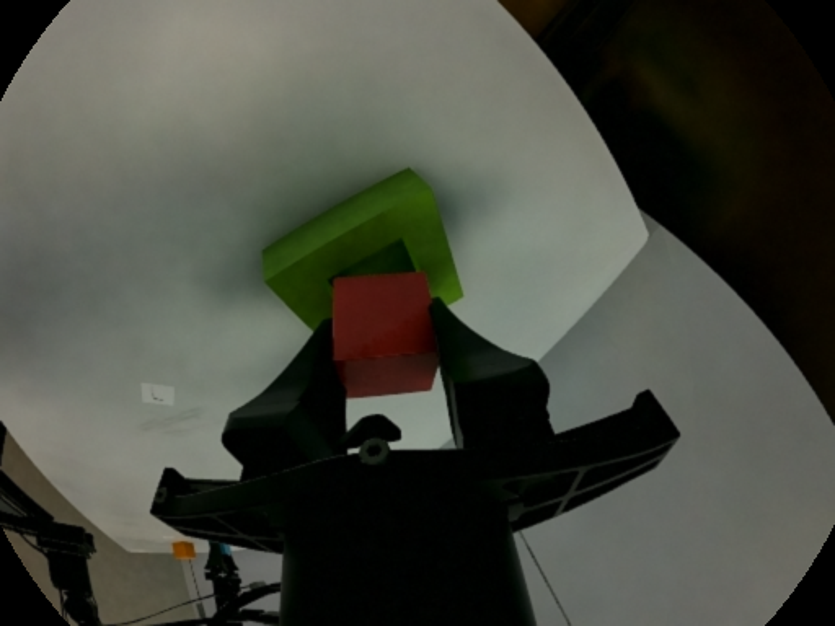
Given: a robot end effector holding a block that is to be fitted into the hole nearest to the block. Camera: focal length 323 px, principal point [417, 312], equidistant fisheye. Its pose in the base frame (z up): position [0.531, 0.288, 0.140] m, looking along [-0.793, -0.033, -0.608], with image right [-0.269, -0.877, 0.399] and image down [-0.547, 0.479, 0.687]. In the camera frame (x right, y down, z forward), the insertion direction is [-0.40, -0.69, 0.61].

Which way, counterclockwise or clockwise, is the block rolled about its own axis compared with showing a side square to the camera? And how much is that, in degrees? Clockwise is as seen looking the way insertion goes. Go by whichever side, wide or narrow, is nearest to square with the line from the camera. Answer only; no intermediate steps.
2 deg clockwise
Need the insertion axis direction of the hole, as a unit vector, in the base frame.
[0.00, 0.00, -1.00]
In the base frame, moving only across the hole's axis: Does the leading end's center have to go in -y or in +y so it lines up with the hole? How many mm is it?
2.8 mm -y
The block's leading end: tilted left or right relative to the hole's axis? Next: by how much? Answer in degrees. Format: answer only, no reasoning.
16 deg right
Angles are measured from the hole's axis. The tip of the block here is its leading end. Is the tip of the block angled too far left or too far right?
Too far right
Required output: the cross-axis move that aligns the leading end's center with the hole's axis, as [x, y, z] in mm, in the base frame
[-2.0, -2.8, 0.0]
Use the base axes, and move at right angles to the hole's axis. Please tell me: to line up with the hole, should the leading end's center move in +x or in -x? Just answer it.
-x
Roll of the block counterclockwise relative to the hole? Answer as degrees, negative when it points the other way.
-20
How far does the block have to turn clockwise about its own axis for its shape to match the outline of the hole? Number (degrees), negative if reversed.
-20
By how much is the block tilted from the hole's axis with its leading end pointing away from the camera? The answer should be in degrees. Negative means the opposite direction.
-3
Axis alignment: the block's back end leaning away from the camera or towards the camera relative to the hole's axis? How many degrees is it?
3 deg away
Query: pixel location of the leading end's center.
[380, 302]
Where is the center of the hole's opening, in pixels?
[380, 288]
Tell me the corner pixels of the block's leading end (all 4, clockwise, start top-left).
[333, 277], [425, 270], [418, 322], [343, 328]
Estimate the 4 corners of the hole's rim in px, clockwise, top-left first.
[319, 283], [405, 235], [430, 293], [360, 332]
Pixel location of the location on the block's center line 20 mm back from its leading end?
[384, 337]
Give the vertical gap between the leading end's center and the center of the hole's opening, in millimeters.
9.7
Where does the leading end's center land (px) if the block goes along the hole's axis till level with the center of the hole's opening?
[373, 289]
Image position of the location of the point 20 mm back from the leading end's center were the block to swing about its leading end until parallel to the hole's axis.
[395, 332]
